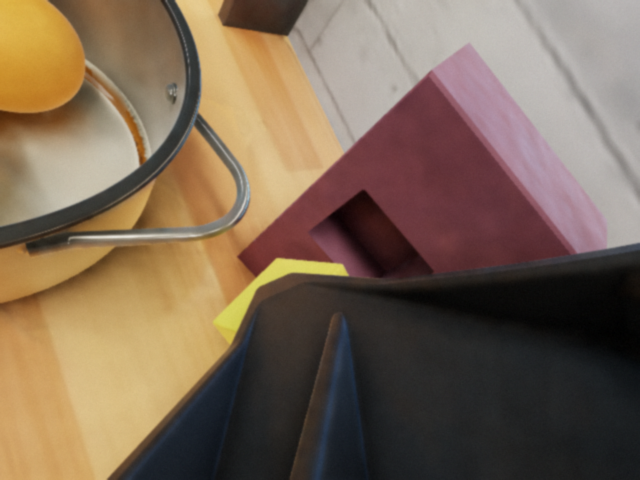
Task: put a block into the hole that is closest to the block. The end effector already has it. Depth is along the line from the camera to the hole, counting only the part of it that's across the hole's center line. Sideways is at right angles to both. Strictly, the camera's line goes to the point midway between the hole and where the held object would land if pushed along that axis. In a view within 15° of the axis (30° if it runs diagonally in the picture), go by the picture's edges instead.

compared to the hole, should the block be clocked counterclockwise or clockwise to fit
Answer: counterclockwise
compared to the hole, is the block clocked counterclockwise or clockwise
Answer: clockwise
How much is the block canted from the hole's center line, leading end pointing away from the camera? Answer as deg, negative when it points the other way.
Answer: -7.0
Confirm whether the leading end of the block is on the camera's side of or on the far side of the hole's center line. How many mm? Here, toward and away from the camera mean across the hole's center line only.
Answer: 8 mm to the far side
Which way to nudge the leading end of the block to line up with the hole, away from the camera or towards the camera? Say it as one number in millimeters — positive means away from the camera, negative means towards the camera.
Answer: -8
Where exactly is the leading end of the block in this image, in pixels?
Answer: (327, 296)
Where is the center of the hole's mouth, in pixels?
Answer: (365, 250)
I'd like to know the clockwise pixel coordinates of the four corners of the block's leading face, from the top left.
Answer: (276, 257), (343, 262), (382, 338), (316, 320)
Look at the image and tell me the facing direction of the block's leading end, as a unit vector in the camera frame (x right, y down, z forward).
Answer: [0.58, -0.61, 0.54]
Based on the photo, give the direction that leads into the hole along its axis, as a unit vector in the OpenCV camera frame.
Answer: [0.53, -0.55, 0.64]
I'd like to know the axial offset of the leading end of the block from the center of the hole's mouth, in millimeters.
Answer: 18
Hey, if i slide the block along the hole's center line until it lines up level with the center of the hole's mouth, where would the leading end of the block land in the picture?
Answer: (354, 262)
